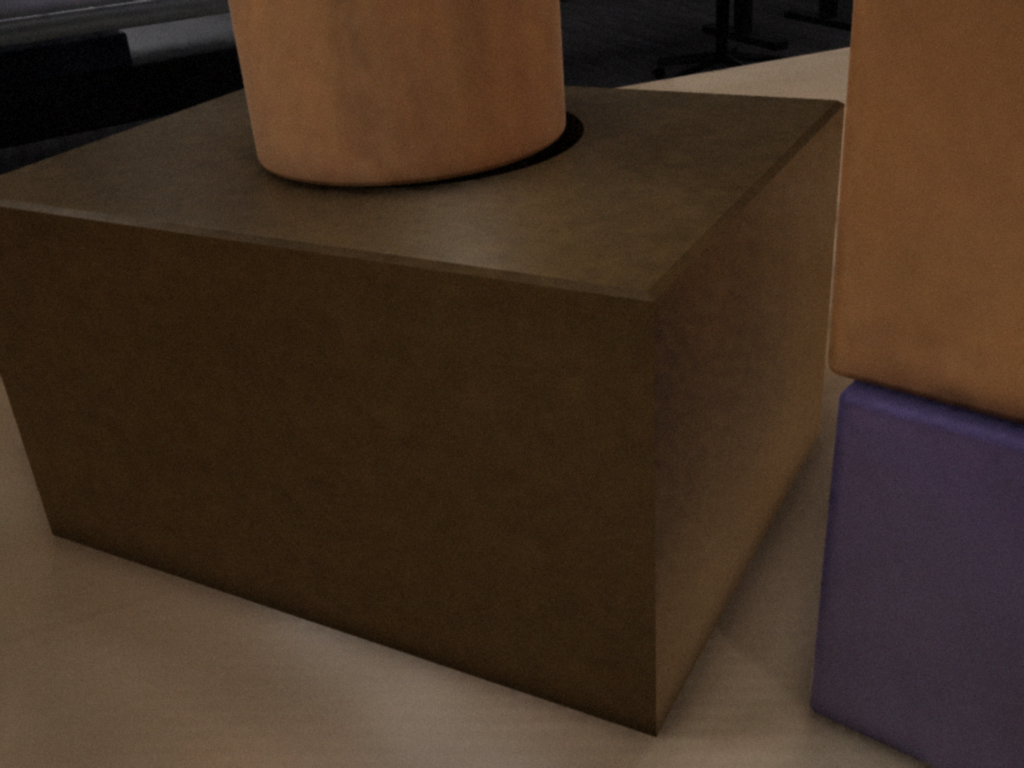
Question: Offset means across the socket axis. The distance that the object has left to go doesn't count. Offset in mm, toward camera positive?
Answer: 2 mm
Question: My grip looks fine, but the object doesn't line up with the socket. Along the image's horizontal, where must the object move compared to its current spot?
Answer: To the right of it.
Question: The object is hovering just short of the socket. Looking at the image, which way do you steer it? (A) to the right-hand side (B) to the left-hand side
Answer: A
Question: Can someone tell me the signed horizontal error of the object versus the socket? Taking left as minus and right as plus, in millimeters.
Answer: -2 mm
